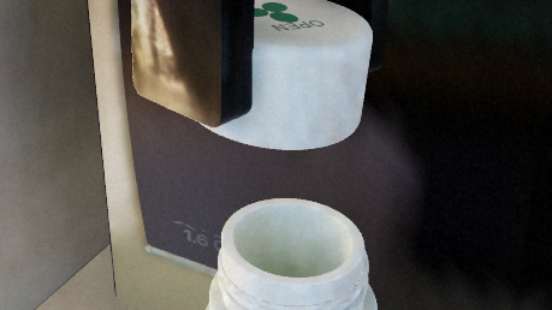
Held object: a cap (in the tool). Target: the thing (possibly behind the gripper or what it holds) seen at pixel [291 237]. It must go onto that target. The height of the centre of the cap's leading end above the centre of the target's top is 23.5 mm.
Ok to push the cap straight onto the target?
No. Swing the cap's top 6.3° left and 2.2° to the near side, pivoting on its lower end. Shift the cap 4 mm right and 4 mm to the near side. Then guide it straight on.
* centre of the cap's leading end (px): (269, 109)
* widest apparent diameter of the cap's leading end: 178 px
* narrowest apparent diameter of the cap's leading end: 76 px
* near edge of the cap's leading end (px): (268, 152)
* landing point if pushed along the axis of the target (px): (270, 222)
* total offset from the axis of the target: 6 mm
